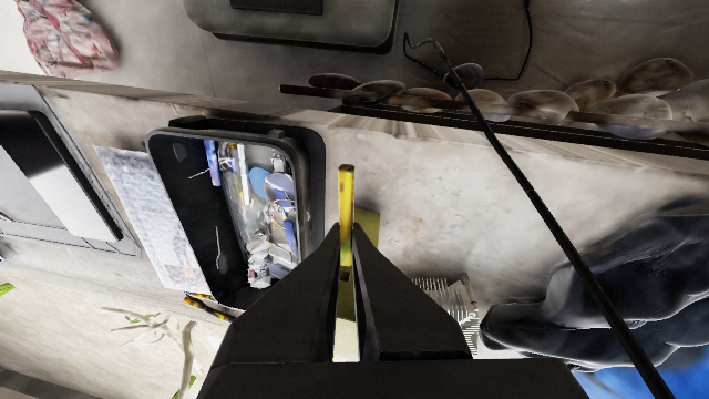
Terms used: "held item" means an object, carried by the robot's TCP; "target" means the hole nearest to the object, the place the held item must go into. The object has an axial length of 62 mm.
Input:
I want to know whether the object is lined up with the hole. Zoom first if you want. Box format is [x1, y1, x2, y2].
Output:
[270, 180, 390, 300]
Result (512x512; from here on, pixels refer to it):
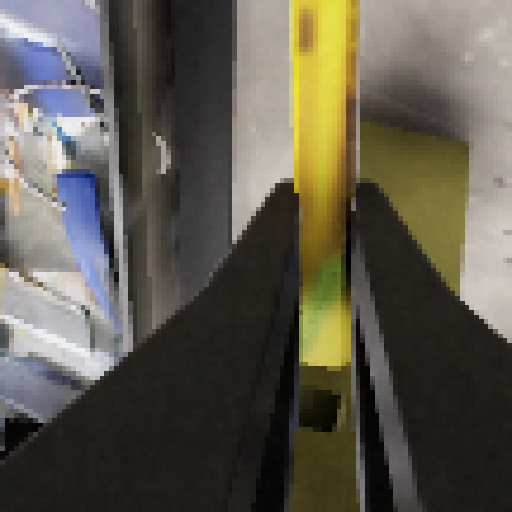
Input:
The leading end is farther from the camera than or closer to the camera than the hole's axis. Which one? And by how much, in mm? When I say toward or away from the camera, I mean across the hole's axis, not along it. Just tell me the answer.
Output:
0 mm
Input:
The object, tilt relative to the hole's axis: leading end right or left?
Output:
right
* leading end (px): (325, 353)
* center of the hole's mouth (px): (316, 408)
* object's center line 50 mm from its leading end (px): (326, 39)
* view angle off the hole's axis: 40°
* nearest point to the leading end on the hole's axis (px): (327, 353)
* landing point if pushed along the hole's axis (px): (314, 409)
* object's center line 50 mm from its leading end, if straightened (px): (385, 45)
